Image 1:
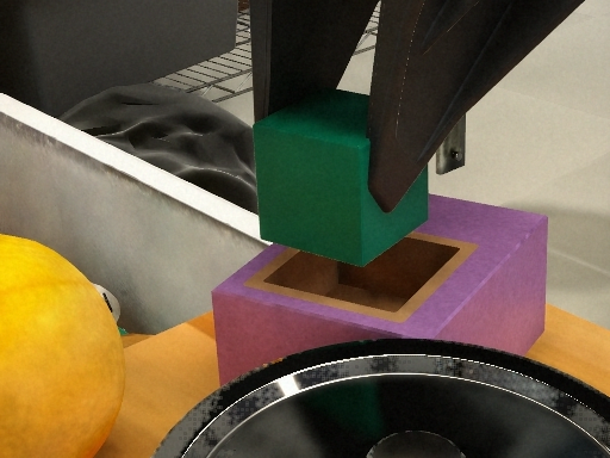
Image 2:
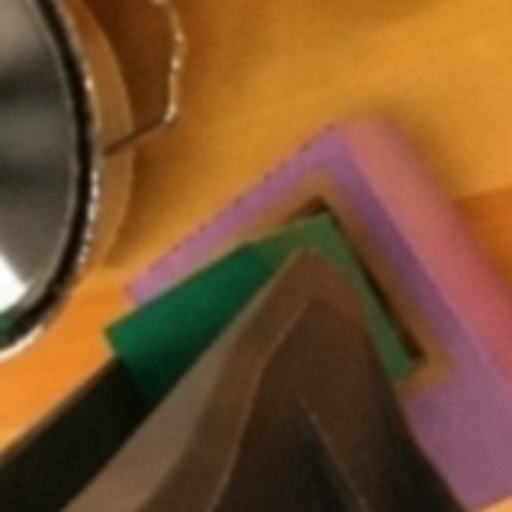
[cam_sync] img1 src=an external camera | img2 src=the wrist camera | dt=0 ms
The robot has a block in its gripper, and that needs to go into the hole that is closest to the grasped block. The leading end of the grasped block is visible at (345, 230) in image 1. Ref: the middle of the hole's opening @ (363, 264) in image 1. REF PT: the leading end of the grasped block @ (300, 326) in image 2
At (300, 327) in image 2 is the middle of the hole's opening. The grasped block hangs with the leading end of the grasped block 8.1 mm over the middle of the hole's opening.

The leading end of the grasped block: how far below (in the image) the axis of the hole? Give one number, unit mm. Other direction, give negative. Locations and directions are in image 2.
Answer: -2.7
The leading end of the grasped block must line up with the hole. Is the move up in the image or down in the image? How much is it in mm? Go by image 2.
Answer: down, 2.7 mm
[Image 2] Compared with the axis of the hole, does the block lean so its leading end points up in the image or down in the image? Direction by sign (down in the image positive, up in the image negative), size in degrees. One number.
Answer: 0
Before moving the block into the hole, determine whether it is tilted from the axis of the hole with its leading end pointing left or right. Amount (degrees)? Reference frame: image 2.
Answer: 0°
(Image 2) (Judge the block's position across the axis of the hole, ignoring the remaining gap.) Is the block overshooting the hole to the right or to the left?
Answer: right
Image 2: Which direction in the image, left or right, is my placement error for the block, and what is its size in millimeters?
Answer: Right, 3.7 mm
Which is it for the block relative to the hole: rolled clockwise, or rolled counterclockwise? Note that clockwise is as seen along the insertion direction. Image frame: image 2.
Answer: clockwise
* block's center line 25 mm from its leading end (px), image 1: (341, 131)
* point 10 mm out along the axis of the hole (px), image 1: (361, 226)
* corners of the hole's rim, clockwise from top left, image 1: (261, 281), (335, 222), (461, 248), (395, 313)
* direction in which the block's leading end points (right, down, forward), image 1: [0.05, 0.90, 0.43]
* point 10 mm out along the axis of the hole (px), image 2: (276, 341)
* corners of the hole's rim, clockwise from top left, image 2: (182, 294), (319, 192), (431, 363), (282, 449)
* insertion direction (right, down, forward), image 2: [0.41, -0.21, 0.89]
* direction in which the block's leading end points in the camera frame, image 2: [0.41, -0.22, 0.89]
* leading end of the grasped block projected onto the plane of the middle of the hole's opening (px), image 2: (319, 314)
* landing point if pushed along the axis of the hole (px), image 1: (346, 260)
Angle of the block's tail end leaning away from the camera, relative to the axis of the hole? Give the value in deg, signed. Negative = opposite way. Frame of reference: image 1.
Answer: +1
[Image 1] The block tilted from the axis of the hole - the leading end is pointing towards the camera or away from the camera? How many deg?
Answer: towards, 1°
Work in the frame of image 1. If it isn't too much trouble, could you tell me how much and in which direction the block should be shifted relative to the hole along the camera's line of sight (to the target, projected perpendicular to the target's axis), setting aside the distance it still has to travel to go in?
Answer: 2.3 mm toward the camera
